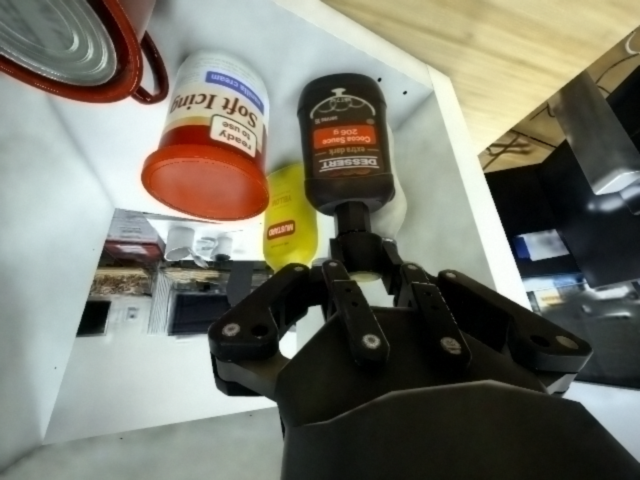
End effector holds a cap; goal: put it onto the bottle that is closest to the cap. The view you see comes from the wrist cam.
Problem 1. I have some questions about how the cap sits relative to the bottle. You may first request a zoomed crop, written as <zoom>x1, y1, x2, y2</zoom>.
<zoom>320, 190, 420, 290</zoom>
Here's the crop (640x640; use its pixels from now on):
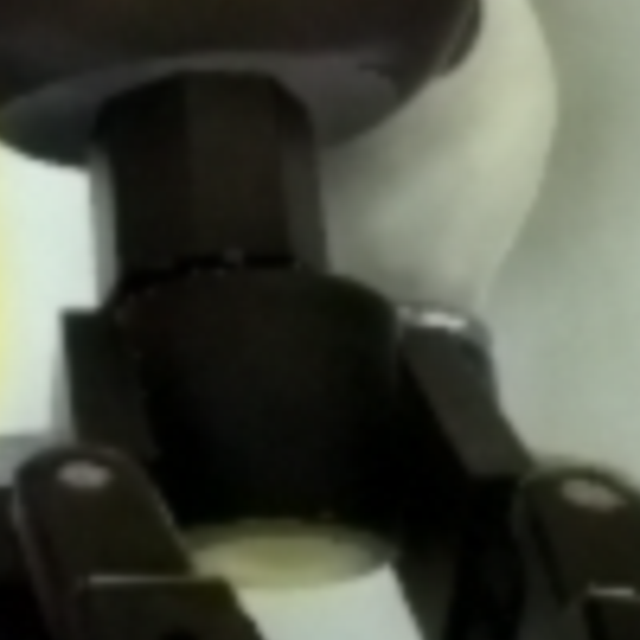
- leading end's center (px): [252, 330]
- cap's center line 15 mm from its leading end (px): [258, 457]
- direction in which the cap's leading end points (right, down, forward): [0.03, -0.91, 0.42]
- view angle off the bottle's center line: 68°
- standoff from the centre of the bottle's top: 5 mm
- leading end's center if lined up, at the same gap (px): [216, 336]
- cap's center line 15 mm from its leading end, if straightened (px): [266, 459]
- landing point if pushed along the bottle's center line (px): [248, 291]

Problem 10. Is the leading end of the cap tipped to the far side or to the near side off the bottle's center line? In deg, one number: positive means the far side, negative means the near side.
+4

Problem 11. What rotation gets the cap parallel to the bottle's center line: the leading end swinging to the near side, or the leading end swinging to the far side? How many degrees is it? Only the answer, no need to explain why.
4° to the near side

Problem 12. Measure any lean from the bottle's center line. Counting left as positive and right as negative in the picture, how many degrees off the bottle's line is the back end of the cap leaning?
3°

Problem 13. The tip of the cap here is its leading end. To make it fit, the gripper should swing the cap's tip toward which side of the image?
Left

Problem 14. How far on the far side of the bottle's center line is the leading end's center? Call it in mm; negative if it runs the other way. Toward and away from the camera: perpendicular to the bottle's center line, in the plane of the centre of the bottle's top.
-1
